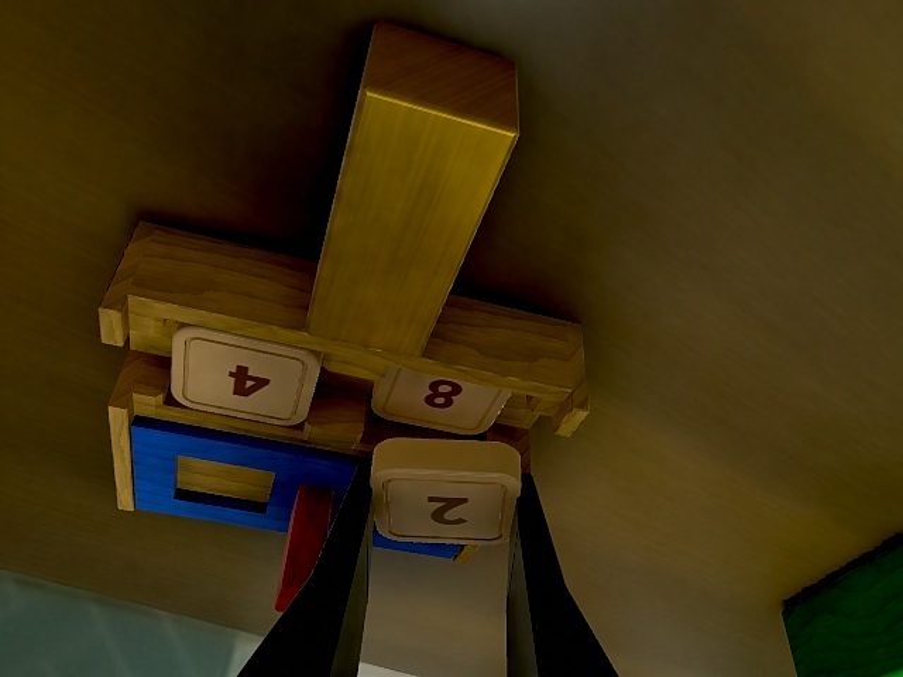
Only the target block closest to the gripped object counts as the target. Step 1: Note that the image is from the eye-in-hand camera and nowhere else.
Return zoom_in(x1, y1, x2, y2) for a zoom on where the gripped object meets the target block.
zoom_in(320, 250, 620, 550)
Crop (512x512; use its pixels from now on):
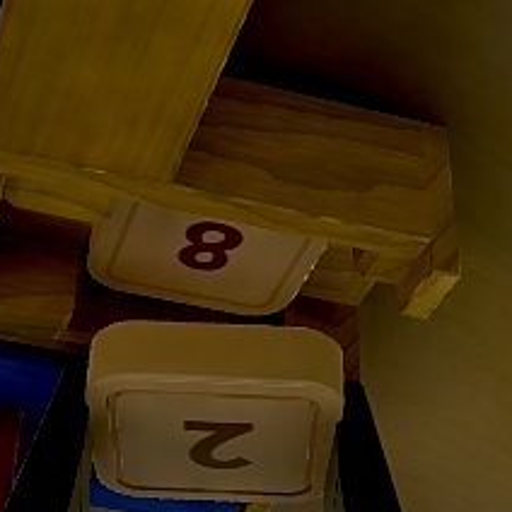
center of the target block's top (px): (210, 248)
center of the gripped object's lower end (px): (216, 388)
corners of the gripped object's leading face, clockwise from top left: (88, 315), (346, 326), (328, 451), (104, 442)
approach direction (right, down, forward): [0.04, -0.77, 0.64]
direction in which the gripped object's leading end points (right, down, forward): [0.04, -0.75, 0.66]
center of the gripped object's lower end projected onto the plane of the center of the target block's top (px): (223, 250)
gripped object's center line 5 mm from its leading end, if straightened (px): (215, 427)
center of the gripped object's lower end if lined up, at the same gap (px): (202, 386)
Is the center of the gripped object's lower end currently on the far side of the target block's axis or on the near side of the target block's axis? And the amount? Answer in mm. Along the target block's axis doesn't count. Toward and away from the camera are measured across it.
far side, 0.2 mm
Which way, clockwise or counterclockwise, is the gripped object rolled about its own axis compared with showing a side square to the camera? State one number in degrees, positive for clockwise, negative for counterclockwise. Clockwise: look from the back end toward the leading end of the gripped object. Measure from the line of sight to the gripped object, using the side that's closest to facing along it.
-1
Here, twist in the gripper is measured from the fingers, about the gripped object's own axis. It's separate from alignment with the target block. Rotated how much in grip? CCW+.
+2°
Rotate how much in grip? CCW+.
-2°
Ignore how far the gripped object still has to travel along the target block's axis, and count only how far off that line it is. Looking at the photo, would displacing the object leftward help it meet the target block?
Yes
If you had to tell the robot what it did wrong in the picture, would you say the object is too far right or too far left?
I'd say it's too far right.
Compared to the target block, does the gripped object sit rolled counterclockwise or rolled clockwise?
counterclockwise
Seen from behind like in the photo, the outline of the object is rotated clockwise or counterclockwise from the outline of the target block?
counterclockwise
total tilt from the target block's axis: 2 degrees
